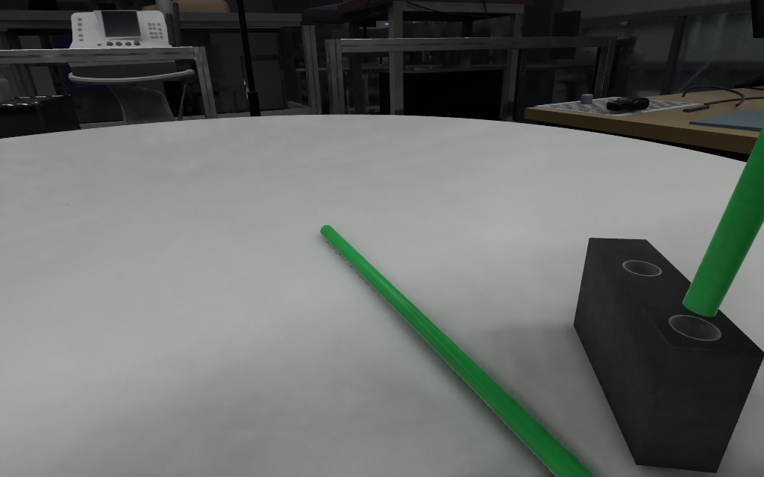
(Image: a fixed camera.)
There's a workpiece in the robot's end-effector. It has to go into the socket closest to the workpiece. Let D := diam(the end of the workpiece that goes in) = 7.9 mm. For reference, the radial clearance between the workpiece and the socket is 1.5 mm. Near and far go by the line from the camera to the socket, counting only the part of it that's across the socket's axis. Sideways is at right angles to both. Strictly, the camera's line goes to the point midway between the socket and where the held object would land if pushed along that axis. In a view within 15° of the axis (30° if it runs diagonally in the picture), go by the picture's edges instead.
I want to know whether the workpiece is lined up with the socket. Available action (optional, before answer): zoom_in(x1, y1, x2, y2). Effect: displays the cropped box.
zoom_in(584, 210, 764, 390)
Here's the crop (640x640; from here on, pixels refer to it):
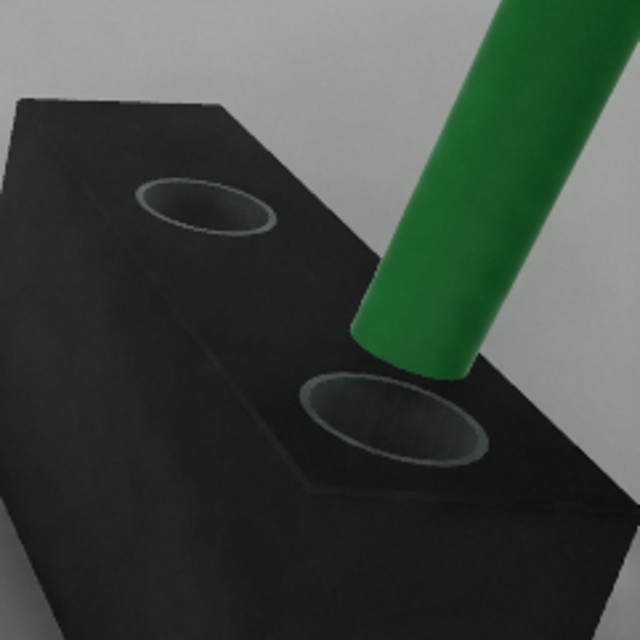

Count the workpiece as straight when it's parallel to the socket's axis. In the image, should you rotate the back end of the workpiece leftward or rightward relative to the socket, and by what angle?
Leftward, 6.4°

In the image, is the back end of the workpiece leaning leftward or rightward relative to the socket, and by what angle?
Rightward, 6.4°
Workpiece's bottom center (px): (408,349)
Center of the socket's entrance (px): (392,417)
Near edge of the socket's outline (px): (381,451)
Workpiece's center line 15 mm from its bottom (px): (494,173)
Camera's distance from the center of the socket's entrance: 14.6 cm
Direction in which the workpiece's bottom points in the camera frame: [-0.11, 0.91, 0.41]
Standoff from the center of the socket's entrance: 6.0 mm
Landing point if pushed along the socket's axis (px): (386,416)
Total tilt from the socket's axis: 7.9°
